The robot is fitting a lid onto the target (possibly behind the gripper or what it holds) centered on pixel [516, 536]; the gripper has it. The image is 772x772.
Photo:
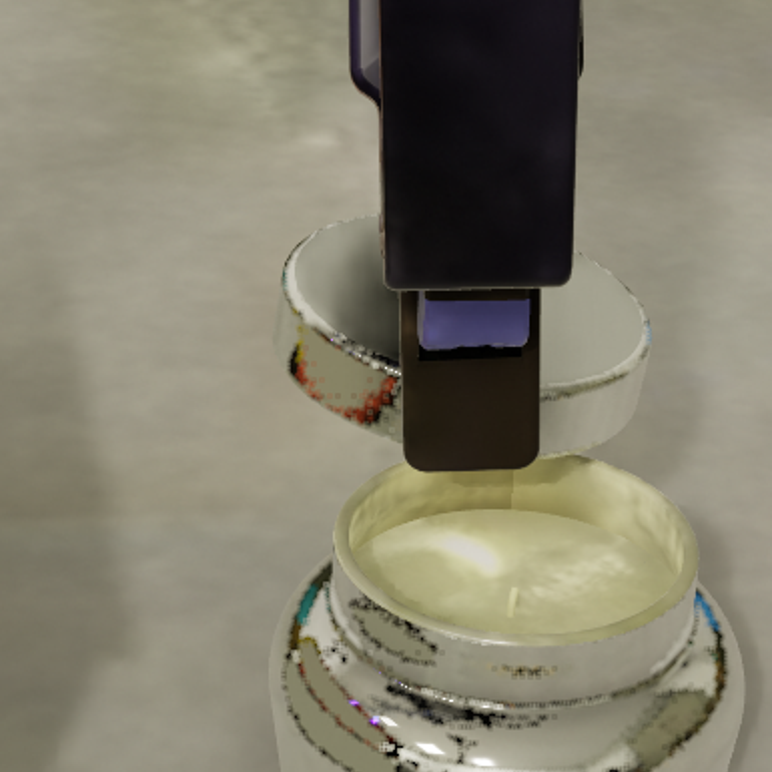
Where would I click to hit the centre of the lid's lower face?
(455, 363)
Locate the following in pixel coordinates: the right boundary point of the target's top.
(701, 549)
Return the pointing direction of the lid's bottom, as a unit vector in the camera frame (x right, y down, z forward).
[-0.16, 0.85, 0.50]
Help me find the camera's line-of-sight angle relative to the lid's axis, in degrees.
62.0°
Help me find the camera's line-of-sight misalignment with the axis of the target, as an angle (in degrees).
57.4°
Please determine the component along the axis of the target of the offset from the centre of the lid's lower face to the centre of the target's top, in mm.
19.6 mm
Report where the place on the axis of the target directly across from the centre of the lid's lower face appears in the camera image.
(523, 436)
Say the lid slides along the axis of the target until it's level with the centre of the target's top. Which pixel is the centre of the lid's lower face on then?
(449, 461)
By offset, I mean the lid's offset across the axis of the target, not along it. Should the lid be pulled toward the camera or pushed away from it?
pulled
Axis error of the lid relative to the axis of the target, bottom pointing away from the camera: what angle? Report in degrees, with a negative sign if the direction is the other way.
-1.2
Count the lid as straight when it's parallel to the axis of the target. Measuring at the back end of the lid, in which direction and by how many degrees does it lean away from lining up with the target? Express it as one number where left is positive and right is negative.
-7.4°
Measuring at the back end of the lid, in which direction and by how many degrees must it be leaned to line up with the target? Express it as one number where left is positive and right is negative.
+7.4°
